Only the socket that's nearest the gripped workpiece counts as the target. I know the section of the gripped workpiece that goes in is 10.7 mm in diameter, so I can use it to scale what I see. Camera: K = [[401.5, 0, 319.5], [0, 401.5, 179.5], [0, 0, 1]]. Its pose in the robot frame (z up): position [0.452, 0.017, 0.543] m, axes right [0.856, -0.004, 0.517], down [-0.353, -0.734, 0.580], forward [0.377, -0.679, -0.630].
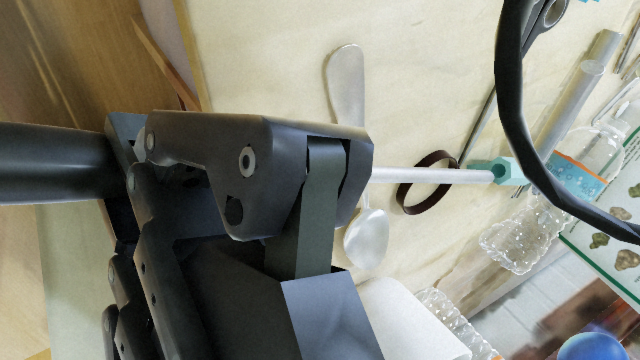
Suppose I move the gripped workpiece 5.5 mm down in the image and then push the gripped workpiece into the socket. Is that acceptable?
Not yet. That move goes the wrong way. Shift the gripped workpiece 5.5 mm up in the image. Then guide it straight in.

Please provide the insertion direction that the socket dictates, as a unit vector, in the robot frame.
[0.90, -0.45, 0.00]

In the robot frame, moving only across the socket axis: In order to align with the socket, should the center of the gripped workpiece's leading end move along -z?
yes

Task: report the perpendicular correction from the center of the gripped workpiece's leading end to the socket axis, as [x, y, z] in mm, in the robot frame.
[2.1, 4.2, -3.0]

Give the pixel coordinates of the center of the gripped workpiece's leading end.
(489, 177)

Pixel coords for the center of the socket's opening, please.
(498, 170)

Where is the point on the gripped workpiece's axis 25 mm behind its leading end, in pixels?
(472, 176)

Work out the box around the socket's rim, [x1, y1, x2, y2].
[491, 163, 505, 178]

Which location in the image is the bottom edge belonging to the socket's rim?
(498, 178)

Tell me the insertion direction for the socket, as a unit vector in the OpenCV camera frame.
[0.77, 0.01, 0.64]

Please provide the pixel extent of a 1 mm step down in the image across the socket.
1.2

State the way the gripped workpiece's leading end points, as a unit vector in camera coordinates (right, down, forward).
[0.78, 0.01, 0.63]

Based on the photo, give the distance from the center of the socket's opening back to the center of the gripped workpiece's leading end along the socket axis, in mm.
14.7

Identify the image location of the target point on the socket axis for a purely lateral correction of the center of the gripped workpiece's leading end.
(489, 170)

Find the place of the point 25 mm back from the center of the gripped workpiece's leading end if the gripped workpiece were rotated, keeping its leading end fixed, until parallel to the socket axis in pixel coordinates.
(472, 176)

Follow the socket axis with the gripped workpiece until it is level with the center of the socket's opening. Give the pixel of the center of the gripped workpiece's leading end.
(498, 177)

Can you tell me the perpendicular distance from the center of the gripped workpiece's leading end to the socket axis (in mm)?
5.5
